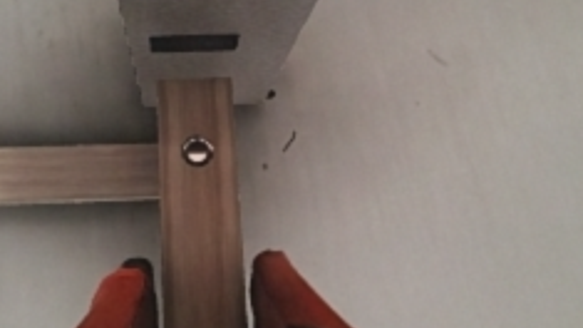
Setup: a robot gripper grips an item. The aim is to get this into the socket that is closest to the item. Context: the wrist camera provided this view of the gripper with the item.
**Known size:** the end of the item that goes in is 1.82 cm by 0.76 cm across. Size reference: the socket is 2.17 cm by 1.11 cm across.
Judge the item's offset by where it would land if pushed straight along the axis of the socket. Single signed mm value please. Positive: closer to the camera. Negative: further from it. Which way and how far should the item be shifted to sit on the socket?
3
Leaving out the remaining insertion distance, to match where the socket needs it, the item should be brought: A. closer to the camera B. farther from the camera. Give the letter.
A
